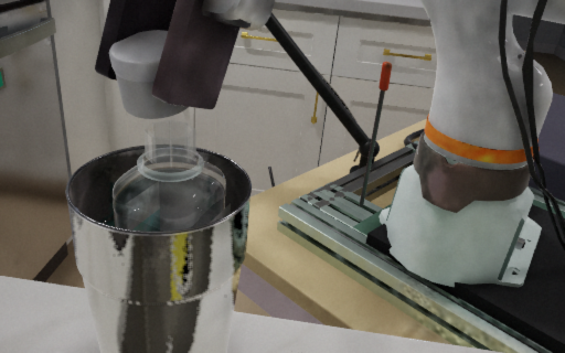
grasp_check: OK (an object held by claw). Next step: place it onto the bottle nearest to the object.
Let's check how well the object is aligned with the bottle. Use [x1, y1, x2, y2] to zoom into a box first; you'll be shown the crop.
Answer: [70, 10, 240, 180]
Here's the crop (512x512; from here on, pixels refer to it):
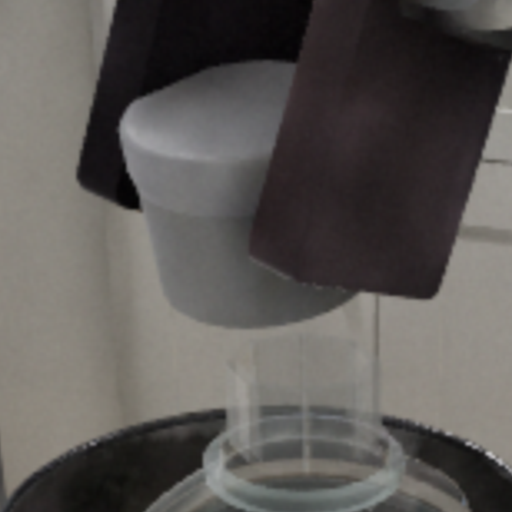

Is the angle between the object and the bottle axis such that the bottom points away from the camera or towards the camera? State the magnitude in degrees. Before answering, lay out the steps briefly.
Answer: If it were straight, the object would be seen about 70° from end-on
It's seen about 60° from end-on
Its back end leans 70 - 60 = 10° towards the camera, so its bottom points away from the camera
Answer: away, 10°

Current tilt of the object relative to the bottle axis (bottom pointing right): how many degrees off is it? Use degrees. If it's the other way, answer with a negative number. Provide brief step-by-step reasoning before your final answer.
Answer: Bottom at (272, 271)
10 mm back along its center line: (253, 187)
If it were straight, that would be at (269, 180)
The difference has a component of 15.6 px left
At about 9.91 px/mm, that's 15.6 / 9.91 = 1.6 mm
Its back end leans asin(1.6 / 10) = 9° that way, so its bottom points right
Answer: 9

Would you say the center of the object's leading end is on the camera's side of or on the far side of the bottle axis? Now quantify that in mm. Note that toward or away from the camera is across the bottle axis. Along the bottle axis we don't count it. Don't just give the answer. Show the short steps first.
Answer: Bottom at (272, 271), bottle at (304, 360)
Gap along the axis ≈ 14.8 mm
Pushed straight on, it lands at (275, 396)
Its miss has a component of 35.4 px towards the camera
Scale that way ≈ 3.51 px/mm
Offset = 35.4 / 3.51 = 10.1 mm
Answer: camera's side, 10.1 mm

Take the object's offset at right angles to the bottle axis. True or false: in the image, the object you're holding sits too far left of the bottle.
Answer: True
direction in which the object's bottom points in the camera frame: [0.02, 0.76, 0.65]
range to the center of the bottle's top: 17.9 cm
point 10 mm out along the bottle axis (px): (302, 281)
